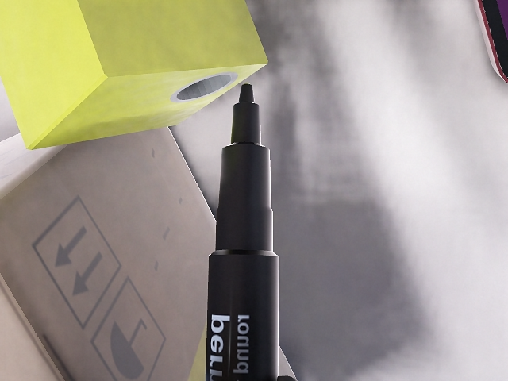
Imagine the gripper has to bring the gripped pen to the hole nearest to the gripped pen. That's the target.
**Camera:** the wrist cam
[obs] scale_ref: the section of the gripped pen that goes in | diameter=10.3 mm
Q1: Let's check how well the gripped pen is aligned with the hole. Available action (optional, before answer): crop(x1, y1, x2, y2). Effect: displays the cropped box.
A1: crop(110, 0, 390, 280)
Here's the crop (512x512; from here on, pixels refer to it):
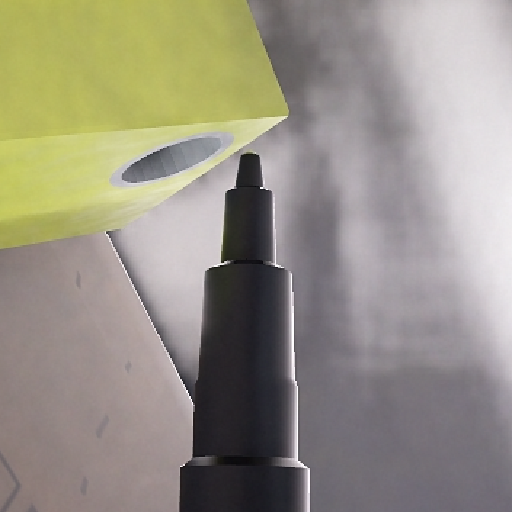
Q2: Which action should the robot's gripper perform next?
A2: Tilt the gripped pen's back end 21° to the right and 8° further from the camera, pivoting on its leading end. Move the gripped pen 8.9 mm to the left. Then slide it straight in.
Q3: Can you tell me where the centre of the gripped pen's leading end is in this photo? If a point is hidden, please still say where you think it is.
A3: (250, 149)
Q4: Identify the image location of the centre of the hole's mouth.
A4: (172, 160)
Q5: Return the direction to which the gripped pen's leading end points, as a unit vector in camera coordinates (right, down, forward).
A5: [0.01, -0.99, 0.17]
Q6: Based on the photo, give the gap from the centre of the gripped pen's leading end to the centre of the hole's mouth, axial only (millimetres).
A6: 2.0 mm
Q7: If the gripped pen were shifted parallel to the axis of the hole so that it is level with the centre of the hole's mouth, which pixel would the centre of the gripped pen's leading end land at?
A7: (244, 133)
